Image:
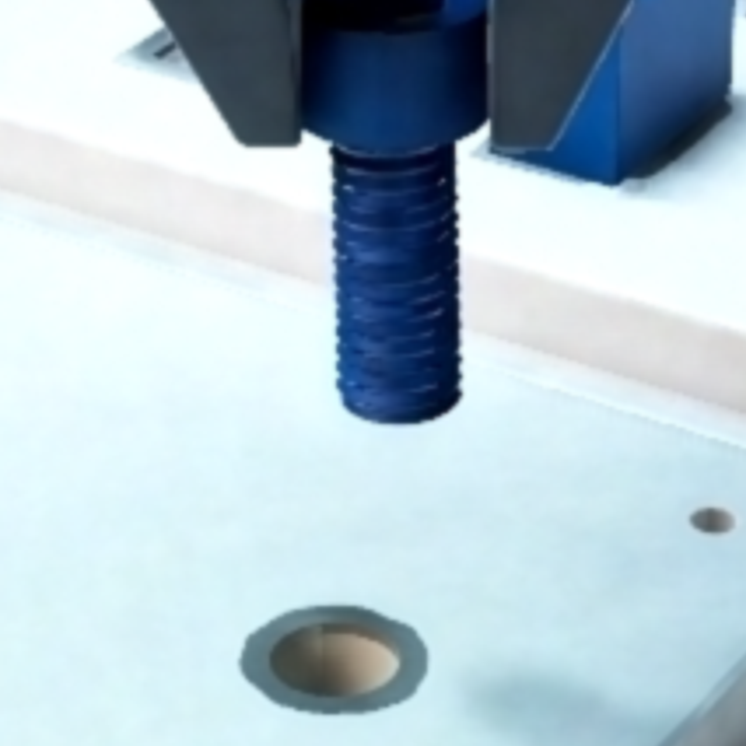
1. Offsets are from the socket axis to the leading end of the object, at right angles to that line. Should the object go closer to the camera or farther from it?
Closer
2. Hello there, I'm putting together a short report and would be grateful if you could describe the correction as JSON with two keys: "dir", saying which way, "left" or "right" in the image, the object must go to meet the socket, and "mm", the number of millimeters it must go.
{"dir": "left", "mm": 4.4}
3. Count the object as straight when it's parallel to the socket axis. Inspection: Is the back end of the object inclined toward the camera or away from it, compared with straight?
The back end is inclined 4.5° away from the camera.
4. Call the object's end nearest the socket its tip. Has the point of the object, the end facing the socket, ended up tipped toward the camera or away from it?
Toward the camera
